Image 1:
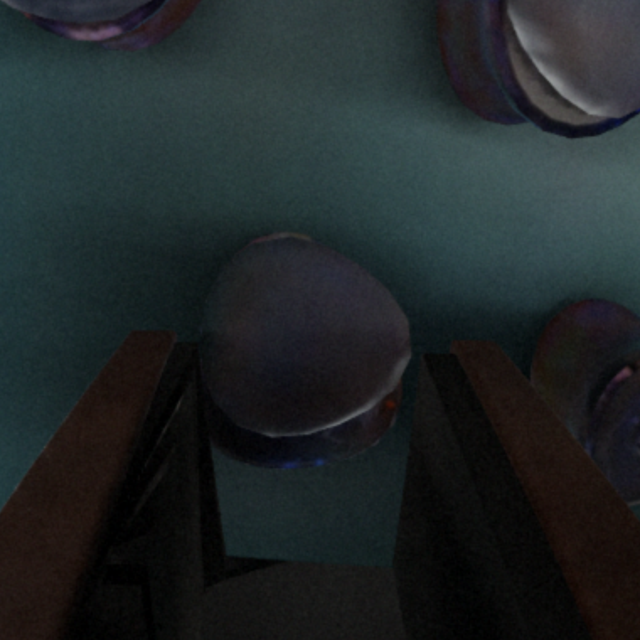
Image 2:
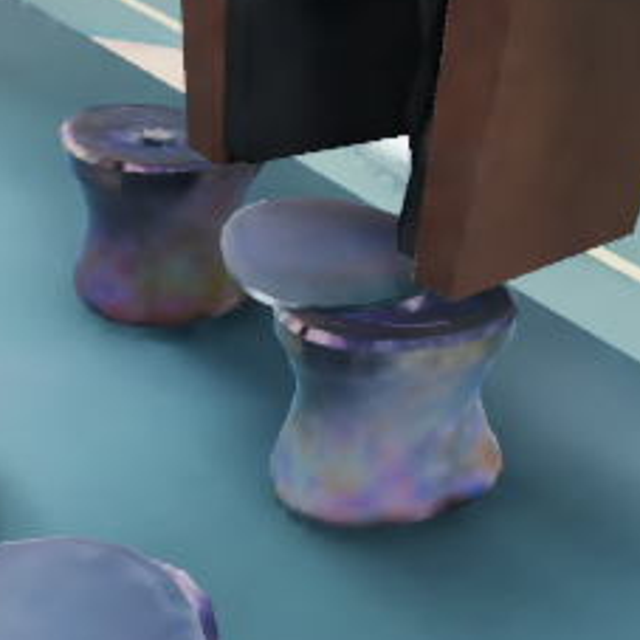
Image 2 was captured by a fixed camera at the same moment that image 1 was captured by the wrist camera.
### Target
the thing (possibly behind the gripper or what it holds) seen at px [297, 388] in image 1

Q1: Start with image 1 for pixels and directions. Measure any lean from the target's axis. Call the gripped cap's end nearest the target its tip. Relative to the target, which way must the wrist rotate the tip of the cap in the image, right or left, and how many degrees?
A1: Left, 3 degrees
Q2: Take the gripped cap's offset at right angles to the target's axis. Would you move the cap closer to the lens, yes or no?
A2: No
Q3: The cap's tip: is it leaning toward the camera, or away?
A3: away
